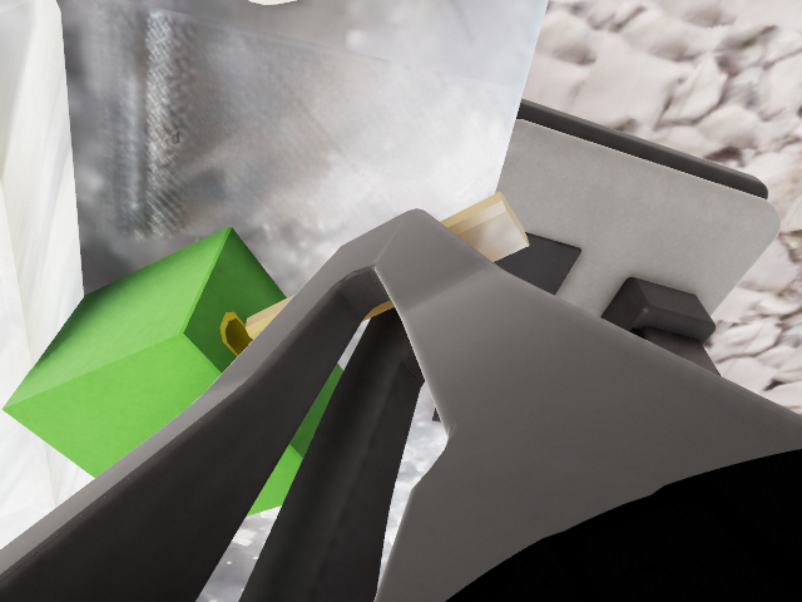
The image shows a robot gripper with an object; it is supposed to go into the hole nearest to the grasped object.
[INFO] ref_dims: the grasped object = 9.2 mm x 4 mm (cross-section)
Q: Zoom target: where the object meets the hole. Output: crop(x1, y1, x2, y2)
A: crop(180, 280, 310, 410)
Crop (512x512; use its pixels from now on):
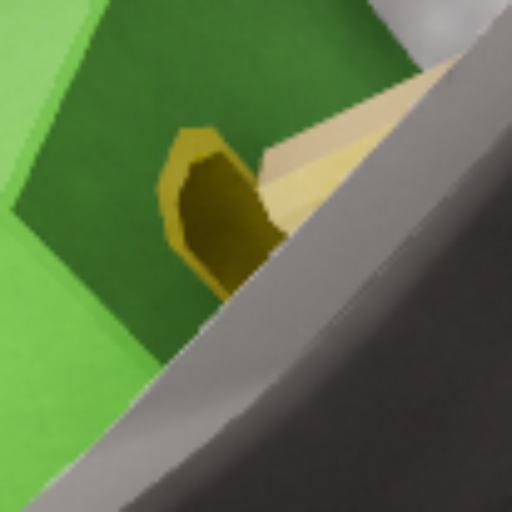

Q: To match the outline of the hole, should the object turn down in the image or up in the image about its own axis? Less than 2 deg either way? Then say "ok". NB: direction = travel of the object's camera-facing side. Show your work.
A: Across its leading end, its midline runs from [260, 170] to [412, 287]
Matched to the hole, that would run from [264, 157] to [410, 300]
So it's rolled about 9° down in the image
Answer: Up

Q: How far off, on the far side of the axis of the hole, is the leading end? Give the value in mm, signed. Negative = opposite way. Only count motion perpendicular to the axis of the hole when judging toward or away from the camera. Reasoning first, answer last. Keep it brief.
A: Leading end at [339, 230], hole at [268, 269]
Gap along the axis ≈ 3.5 mm
Pushed straight in, it lands at [268, 258]
Its miss has a component of 4.0 px away from the camera
Scale that way ≈ 13.09 px/mm
Offset = 4.0 / 13.09 = 0.3 mm
Answer: 0.3

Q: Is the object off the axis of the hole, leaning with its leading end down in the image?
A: Yes

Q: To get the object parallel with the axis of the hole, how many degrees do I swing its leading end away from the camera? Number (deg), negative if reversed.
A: -5

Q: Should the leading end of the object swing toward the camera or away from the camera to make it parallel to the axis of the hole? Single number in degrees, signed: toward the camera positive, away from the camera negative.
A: 5

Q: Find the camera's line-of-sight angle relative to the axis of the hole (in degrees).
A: 59 deg

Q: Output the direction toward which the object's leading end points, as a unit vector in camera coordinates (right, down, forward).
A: [-0.85, 0.39, 0.36]

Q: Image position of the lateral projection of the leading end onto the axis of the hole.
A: [339, 241]
